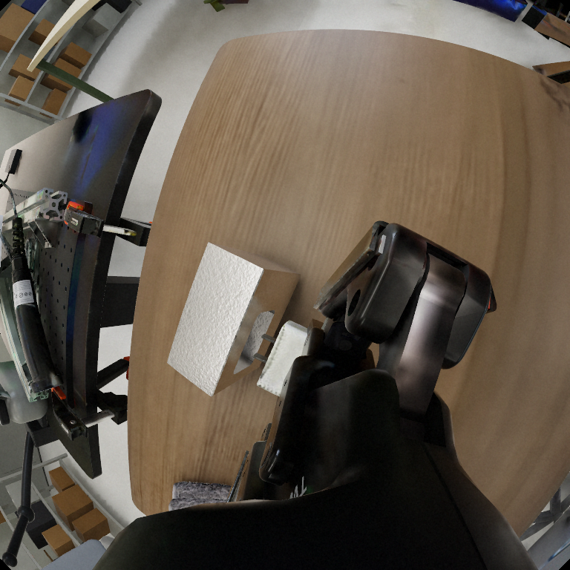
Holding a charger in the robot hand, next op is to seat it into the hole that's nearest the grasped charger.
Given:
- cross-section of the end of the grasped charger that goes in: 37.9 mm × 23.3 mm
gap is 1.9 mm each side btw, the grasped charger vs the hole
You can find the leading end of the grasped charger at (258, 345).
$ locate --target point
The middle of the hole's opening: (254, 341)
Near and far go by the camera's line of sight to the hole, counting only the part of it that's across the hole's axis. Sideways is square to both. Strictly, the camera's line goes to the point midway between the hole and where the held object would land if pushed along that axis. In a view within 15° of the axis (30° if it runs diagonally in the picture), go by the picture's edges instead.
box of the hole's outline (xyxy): [231, 309, 276, 376]
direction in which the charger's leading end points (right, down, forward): [-0.90, -0.40, 0.16]

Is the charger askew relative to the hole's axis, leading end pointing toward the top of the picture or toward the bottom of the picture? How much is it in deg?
4 deg down

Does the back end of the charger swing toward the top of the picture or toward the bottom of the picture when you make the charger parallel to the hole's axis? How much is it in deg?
4 deg down

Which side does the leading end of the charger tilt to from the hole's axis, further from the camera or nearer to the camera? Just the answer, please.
nearer

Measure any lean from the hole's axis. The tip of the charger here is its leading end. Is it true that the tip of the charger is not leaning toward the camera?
No

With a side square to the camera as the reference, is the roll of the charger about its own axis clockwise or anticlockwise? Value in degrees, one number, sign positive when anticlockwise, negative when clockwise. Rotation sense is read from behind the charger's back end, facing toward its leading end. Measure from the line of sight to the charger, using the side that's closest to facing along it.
20

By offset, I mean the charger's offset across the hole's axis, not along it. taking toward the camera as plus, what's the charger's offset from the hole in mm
+9.9 mm

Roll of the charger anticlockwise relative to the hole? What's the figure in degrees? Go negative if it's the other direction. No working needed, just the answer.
-2

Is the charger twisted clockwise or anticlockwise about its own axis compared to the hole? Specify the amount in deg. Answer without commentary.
2 deg clockwise
